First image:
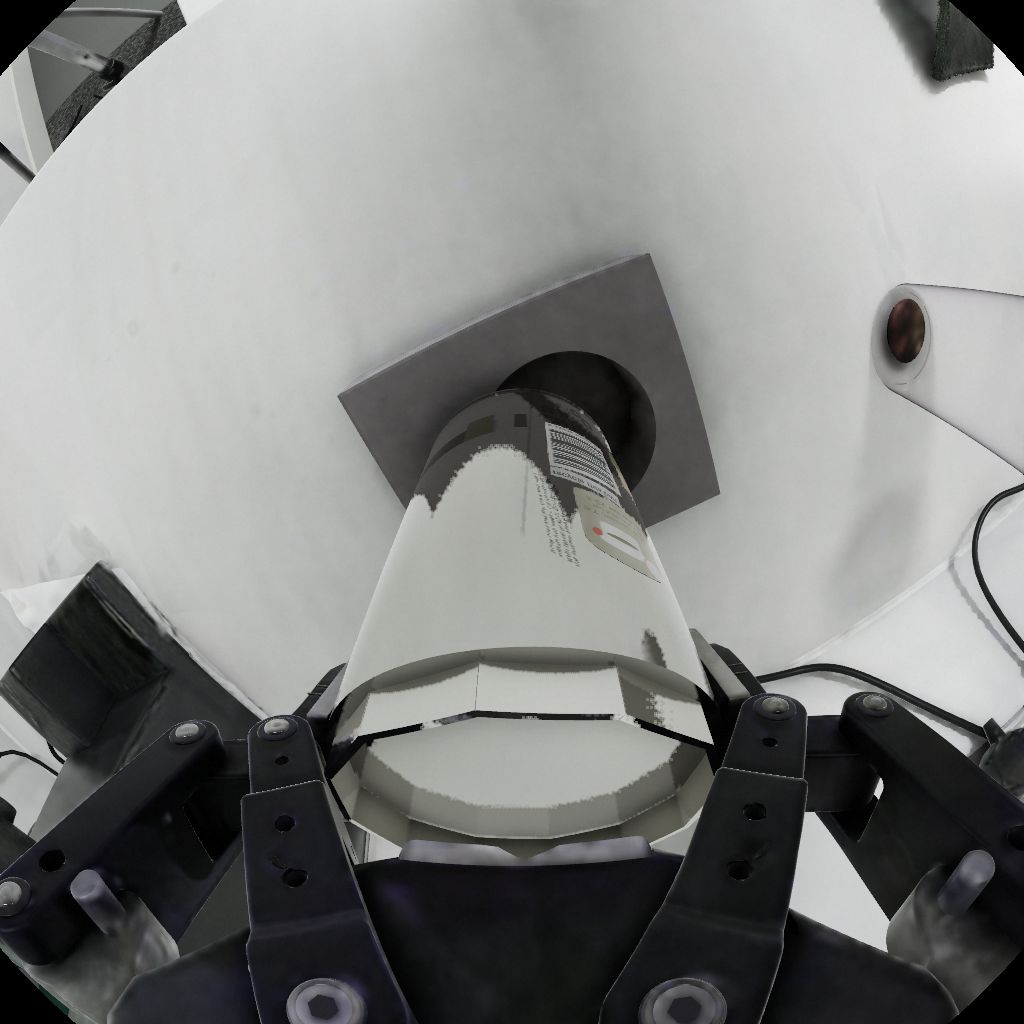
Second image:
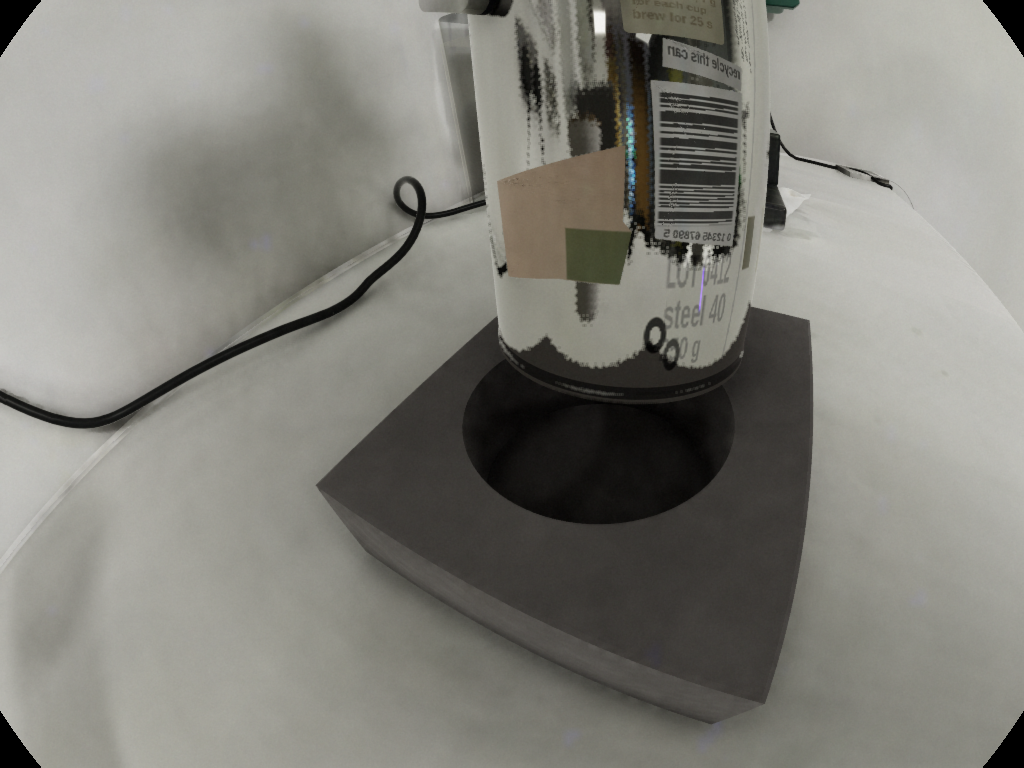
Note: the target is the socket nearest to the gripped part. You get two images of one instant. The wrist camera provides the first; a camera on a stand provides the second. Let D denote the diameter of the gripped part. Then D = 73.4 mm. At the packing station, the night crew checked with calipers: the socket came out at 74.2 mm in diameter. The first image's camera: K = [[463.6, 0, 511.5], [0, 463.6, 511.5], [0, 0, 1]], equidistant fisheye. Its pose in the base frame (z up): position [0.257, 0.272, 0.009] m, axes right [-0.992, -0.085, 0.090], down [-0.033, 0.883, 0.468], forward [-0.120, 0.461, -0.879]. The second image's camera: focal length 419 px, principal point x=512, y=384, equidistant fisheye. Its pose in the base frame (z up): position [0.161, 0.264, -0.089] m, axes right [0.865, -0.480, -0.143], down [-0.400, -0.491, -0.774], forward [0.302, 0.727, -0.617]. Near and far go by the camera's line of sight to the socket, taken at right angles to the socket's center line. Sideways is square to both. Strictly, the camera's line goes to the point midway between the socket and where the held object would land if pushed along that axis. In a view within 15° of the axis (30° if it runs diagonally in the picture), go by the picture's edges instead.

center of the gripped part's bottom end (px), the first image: x=520, y=479
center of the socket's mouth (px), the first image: x=570, y=441
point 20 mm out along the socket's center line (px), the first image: x=581, y=459
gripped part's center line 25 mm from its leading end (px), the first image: x=521, y=511
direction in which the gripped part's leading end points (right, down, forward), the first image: [0.01, -0.50, 0.87]
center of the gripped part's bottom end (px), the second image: x=621, y=330
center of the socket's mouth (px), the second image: x=598, y=405
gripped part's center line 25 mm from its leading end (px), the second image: x=624, y=249
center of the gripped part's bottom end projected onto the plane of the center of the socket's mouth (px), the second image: x=621, y=354
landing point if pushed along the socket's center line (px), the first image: x=518, y=470
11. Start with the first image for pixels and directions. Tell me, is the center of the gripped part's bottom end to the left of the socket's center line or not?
yes
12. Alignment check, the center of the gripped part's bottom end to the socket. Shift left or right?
right
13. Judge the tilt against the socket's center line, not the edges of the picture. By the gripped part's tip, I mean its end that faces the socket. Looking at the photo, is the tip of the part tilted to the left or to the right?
To the right.
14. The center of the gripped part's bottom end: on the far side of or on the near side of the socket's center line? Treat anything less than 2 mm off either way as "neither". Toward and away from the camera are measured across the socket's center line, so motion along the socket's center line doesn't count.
far side
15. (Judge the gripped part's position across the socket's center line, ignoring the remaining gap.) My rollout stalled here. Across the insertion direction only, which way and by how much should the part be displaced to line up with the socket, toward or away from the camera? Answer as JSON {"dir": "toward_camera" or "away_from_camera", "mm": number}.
{"dir": "toward_camera", "mm": 2.7}
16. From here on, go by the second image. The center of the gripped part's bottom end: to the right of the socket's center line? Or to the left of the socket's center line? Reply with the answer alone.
right
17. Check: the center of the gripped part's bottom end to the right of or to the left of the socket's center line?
right
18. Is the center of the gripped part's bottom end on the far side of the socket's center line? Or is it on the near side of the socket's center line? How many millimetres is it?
23.5 mm to the far side
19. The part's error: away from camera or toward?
Away from the camera.
